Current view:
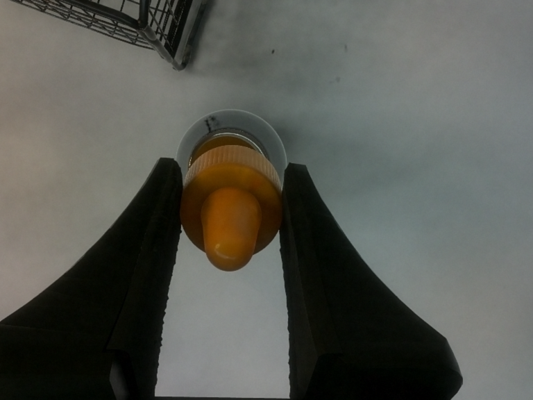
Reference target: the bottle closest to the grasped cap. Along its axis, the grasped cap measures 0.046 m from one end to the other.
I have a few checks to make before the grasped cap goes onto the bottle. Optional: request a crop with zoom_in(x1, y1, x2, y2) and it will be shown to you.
zoom_in(110, 60, 340, 290)
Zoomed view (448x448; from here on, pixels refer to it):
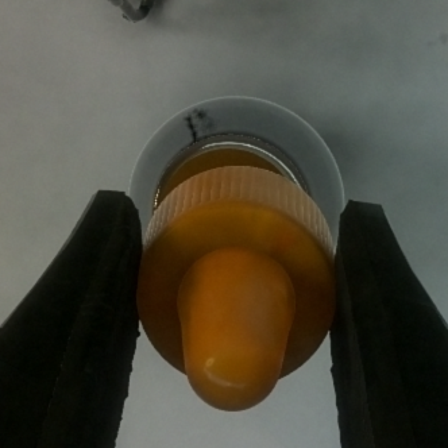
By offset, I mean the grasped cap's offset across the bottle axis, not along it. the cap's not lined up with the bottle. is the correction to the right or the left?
to the left
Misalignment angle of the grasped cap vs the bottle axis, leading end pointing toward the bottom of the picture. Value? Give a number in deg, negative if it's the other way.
-14
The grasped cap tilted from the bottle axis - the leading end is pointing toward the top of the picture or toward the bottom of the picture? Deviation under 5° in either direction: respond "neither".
up
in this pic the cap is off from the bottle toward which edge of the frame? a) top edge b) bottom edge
b
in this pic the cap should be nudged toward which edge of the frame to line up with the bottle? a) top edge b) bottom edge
a
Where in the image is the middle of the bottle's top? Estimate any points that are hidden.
x=229, y=219
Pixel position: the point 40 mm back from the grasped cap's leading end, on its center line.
x=233, y=361
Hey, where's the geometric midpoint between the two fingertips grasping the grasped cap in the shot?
x=240, y=241
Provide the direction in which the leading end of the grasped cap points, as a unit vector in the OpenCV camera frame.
[-0.05, -0.34, 0.94]
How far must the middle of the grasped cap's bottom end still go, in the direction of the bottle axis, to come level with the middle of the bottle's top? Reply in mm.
Unclear from nearly end-on: about 6 to 23 mm. A look from the side would settle it.
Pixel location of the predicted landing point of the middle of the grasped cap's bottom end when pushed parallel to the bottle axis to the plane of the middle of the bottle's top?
x=240, y=250
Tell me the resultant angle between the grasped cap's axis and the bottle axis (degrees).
14°
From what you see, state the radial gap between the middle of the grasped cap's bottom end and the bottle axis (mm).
6.1 mm
